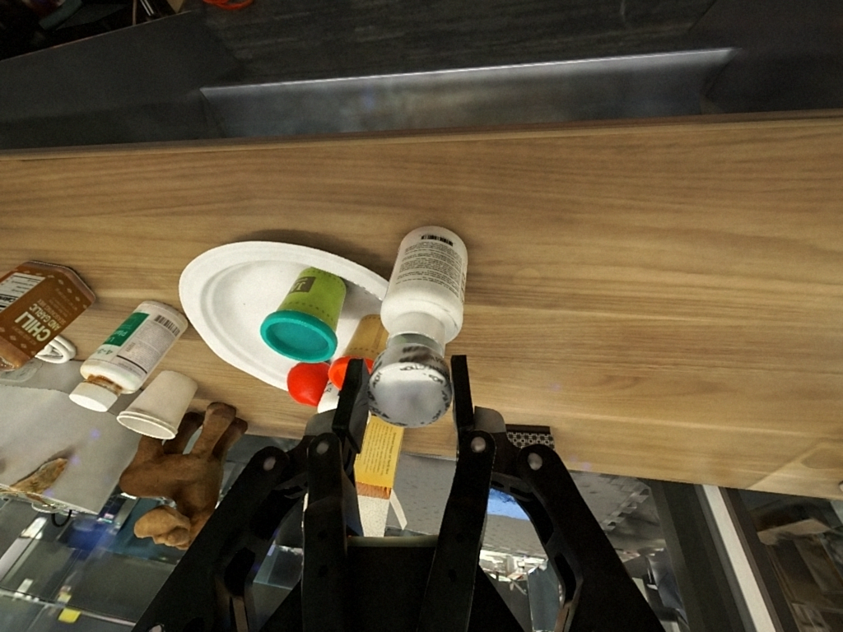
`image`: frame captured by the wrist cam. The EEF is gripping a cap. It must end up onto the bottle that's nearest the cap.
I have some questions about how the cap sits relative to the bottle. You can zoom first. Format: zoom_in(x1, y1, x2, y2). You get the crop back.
zoom_in(340, 290, 460, 410)
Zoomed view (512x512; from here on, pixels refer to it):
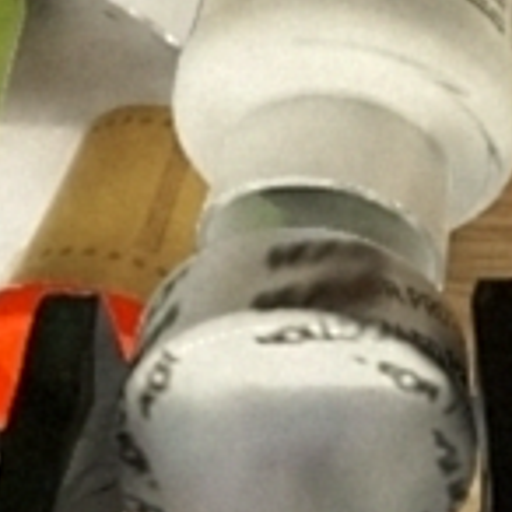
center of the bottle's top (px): (320, 259)
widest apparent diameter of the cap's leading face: 328 px
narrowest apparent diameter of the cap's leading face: 255 px
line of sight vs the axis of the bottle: 54.9 degrees
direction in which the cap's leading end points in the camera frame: [0.03, -0.50, 0.87]
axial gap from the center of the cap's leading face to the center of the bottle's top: 13.4 mm
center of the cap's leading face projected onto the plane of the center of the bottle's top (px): (319, 262)
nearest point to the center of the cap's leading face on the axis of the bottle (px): (302, 353)

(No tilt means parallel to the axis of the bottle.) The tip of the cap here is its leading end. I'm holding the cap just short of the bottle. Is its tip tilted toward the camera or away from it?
Away from the camera.

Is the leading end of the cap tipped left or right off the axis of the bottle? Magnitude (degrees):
left, 3.4 degrees

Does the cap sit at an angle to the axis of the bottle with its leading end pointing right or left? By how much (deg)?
left, 3.4 degrees

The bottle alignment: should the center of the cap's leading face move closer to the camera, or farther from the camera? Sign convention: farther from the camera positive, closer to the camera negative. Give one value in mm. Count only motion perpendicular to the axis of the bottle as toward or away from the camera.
-0.6
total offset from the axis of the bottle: 0.6 mm
